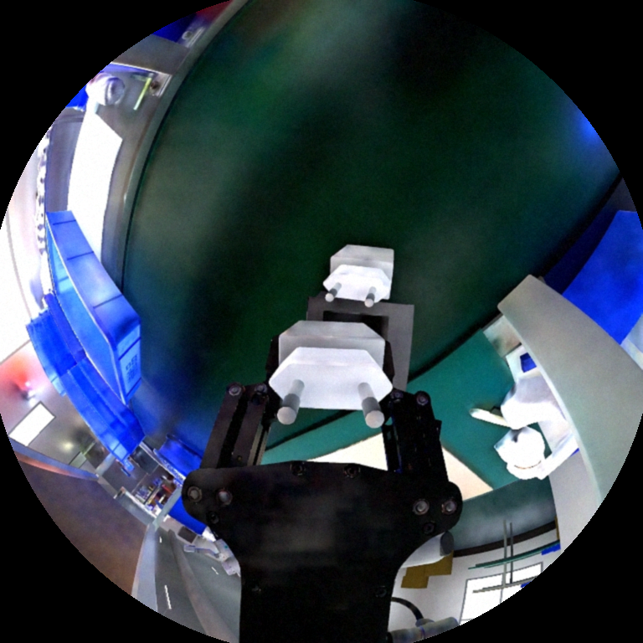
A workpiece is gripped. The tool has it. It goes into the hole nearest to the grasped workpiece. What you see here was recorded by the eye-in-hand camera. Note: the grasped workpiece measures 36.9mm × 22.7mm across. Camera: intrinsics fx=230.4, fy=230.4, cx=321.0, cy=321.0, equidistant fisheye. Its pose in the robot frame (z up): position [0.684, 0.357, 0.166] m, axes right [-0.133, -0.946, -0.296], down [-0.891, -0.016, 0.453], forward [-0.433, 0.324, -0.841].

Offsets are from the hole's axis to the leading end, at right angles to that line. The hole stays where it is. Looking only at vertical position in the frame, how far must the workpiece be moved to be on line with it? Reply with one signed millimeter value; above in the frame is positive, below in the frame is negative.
+4 mm
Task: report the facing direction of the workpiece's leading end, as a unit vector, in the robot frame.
[-0.35, 0.29, -0.89]
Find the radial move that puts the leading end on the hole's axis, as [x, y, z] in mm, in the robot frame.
[1.5, -13.8, -5.8]
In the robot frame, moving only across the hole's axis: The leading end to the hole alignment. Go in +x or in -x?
+x
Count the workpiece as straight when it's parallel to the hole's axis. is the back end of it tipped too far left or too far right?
left
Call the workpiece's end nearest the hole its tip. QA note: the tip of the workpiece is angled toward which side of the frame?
Right
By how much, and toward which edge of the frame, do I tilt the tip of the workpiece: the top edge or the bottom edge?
5° toward the bottom edge
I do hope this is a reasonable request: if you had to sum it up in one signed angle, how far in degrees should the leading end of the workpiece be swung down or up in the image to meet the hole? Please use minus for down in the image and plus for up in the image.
-5°
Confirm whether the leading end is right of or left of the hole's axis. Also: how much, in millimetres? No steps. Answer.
left, 15 mm
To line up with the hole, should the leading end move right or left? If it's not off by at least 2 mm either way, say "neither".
right
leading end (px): (330, 341)
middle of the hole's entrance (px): (355, 334)
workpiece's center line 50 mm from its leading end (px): (330, 369)
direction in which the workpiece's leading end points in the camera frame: [0.04, -0.10, 0.99]
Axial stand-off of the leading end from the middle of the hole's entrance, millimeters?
Can't tell exactly when looking along the axis: roughly 5 to 20 mm. A look from the side would help.
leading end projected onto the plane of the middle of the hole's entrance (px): (330, 340)
